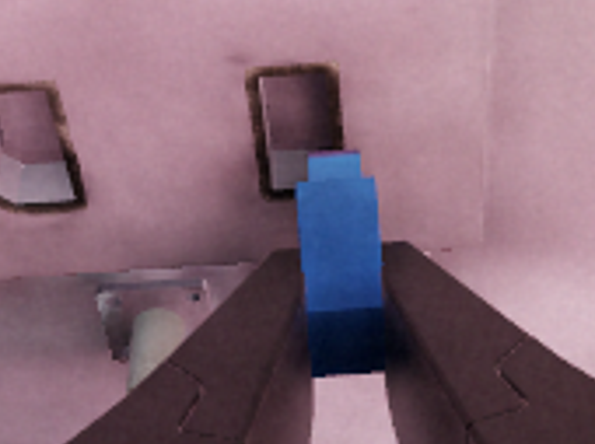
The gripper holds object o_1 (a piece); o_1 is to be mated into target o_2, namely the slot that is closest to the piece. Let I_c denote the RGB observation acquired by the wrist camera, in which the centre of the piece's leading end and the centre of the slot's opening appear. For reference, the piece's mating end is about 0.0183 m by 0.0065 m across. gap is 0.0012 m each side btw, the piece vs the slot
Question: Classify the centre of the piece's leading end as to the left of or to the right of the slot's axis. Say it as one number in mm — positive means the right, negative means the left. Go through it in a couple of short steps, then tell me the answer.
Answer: Leading end at [338, 211], slot at [298, 135]
Gap along the axis ≈ 11.8 mm
Pushed straight in, it lands at [334, 149]
Its miss has a component of 35.6 px to the right
Scale that way ≈ 7.48 px/mm
Offset = 35.6 / 7.48 = 4.8 mm
Final answer: 4.8
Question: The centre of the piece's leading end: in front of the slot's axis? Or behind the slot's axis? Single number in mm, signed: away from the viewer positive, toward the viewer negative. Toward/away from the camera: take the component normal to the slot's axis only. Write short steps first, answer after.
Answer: Leading end at [338, 211], slot at [298, 135]
Gap along the axis ≈ 11.8 mm
Pushed straight in, it lands at [334, 149]
Its miss has a component of 15.4 px away from the viewer
Scale that way ≈ 5.56 px/mm
Offset = 15.4 / 5.56 = 2.8 mm
Final answer: 2.8
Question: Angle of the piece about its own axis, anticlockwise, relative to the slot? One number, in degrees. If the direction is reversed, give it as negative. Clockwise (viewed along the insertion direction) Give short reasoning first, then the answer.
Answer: Across its leading end, its midline runs from [312, 213] to [363, 209]
Matched to the slot, that would run from [312, 213] to [363, 209]
So it's rolled about 0°
Final answer: 0
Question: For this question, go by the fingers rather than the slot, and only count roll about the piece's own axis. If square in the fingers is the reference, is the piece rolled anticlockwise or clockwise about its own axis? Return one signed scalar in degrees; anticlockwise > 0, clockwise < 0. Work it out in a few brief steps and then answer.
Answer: Across its leading end, its midline runs from [312, 213] to [363, 209]
Square in the fingers, that would run from [312, 212] to [363, 209]
So it's rolled about 1° anticlockwise
Final answer: 1
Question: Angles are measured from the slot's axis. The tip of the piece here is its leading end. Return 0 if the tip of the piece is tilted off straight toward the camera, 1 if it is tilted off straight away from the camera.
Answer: 1
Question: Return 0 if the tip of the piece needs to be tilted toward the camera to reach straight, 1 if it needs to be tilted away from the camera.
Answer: 0
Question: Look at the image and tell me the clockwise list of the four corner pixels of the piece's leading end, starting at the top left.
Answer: [307, 152], [359, 148], [366, 266], [318, 270]
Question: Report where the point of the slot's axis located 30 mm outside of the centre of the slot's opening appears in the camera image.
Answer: [303, 306]
